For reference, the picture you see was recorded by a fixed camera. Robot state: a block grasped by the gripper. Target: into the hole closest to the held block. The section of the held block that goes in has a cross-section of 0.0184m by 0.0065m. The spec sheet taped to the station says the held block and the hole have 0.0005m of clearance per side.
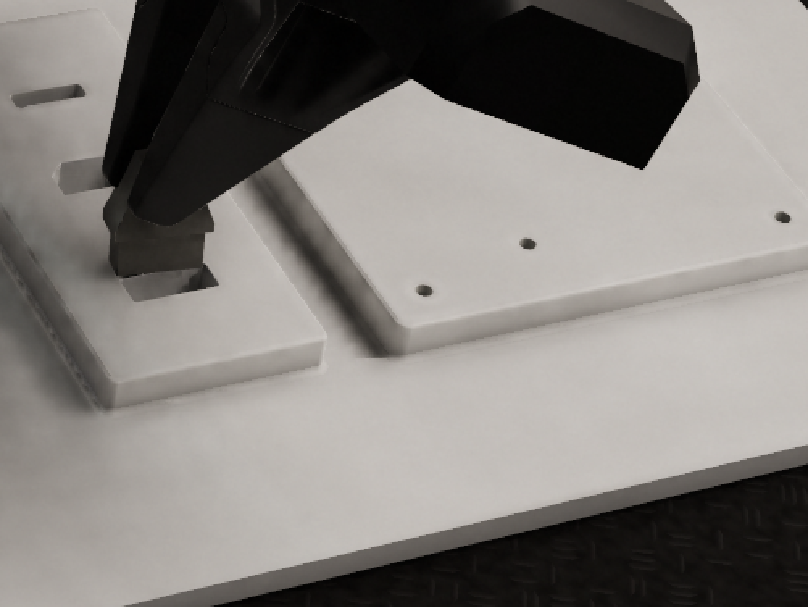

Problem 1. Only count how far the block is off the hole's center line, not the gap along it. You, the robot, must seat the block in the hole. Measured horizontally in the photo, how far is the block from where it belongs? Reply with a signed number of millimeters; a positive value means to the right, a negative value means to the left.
-3.6 mm
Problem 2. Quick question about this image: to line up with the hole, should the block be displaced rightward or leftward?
It should be displaced rightward.
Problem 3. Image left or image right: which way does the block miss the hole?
Image left
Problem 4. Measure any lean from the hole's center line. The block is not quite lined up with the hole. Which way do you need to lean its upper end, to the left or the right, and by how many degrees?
To the right, 5°
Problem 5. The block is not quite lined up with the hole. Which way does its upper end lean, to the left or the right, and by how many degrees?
To the left, 5°
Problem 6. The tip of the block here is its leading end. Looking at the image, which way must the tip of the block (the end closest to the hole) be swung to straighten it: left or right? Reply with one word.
left
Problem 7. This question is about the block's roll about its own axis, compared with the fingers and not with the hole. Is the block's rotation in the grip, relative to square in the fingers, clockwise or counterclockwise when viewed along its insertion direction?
Clockwise
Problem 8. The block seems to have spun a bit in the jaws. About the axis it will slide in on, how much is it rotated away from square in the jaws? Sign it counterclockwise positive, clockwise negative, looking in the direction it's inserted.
-9°
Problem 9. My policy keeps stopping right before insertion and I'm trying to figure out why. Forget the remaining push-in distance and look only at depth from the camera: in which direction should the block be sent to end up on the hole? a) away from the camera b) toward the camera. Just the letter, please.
b
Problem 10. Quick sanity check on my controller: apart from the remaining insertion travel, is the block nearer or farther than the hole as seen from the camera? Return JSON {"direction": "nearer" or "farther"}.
{"direction": "farther"}
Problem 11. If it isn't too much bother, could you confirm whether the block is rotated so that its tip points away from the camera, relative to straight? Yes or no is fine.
No
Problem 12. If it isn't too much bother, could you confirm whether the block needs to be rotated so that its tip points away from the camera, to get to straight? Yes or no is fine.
Yes
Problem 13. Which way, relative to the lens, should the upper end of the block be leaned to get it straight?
Toward the lens
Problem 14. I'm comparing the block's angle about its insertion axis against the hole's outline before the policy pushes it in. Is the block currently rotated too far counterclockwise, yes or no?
No.
